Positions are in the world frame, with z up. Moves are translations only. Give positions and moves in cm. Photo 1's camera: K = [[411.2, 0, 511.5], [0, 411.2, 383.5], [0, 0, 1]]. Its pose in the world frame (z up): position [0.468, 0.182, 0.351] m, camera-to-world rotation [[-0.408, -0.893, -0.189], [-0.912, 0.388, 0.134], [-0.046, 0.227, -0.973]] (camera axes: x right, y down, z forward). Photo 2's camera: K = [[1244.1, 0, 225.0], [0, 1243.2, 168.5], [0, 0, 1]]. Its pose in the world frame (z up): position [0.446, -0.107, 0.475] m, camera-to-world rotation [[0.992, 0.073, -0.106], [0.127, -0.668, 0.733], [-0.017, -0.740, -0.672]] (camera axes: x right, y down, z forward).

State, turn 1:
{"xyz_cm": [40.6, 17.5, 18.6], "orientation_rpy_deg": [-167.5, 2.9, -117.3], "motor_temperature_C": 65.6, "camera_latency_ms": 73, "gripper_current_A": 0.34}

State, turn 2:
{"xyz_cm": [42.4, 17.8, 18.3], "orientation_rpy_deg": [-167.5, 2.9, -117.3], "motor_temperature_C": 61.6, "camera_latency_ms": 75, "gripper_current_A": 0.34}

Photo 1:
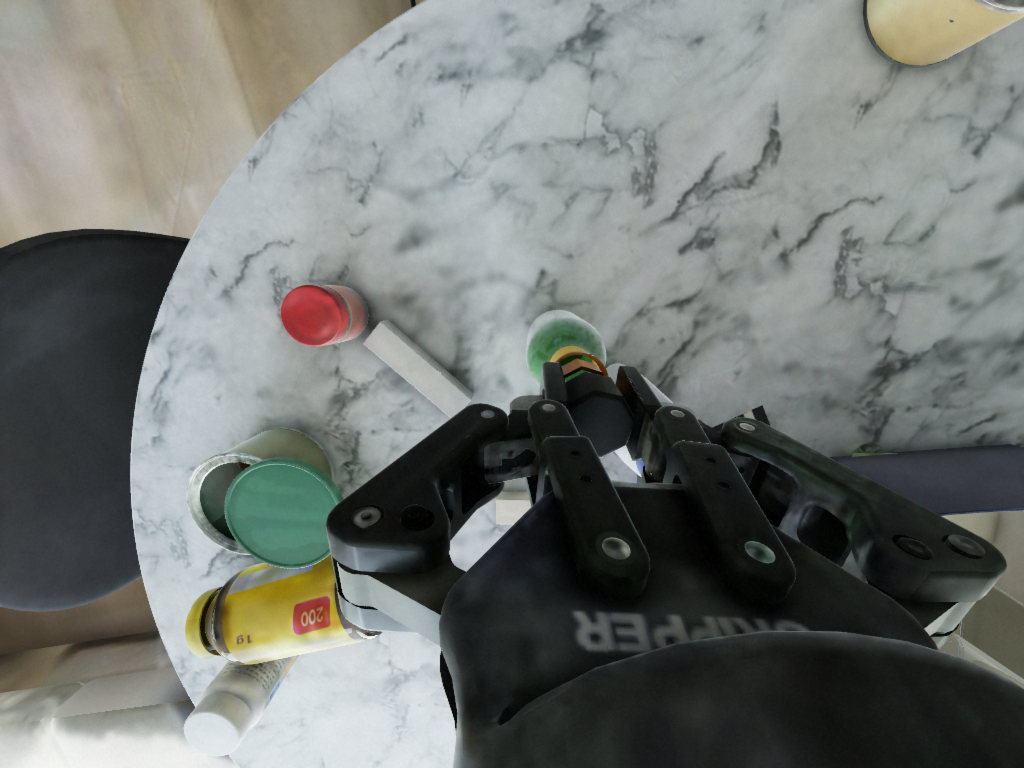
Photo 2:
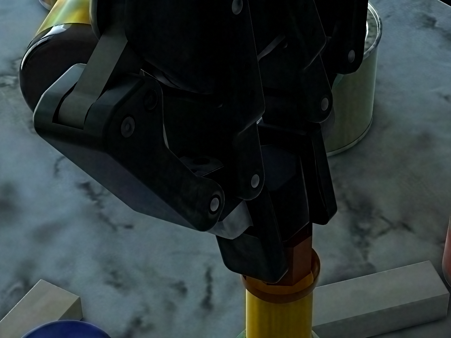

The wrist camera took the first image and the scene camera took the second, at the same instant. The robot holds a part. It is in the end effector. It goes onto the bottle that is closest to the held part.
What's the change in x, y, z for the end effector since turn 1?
[1.8, 0.3, -0.3]
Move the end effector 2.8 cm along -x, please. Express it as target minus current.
[-2.8, 0.0, 0.0]
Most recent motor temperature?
61.6 C
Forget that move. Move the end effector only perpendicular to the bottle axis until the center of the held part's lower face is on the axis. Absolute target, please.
[42.7, 17.8, 18.3]
